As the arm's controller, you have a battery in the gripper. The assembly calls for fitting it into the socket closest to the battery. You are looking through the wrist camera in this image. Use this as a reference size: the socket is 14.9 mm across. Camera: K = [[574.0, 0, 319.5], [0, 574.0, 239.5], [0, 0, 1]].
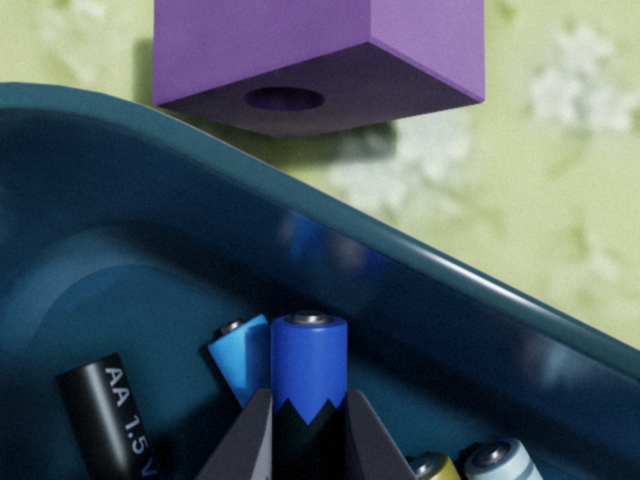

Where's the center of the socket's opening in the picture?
[284, 100]
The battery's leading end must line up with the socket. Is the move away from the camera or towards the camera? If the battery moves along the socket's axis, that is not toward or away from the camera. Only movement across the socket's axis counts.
Towards
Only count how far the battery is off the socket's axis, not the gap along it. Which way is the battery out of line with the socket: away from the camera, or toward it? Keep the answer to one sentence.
It is out of line away from the camera.
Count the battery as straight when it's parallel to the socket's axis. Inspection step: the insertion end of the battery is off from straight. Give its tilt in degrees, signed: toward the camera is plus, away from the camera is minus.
6°
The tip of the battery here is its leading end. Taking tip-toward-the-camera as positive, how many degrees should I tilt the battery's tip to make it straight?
-6 degrees
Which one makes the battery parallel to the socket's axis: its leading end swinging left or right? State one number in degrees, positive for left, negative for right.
0
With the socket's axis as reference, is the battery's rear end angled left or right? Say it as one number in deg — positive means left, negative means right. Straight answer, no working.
0
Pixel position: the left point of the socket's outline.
[242, 99]
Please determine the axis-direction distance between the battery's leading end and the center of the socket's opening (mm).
38
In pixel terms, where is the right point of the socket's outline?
[325, 100]
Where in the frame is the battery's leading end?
[309, 312]
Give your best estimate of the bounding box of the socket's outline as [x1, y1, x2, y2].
[242, 86, 325, 111]
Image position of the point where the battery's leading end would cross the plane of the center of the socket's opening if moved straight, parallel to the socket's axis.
[309, 104]
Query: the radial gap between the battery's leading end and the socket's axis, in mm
5
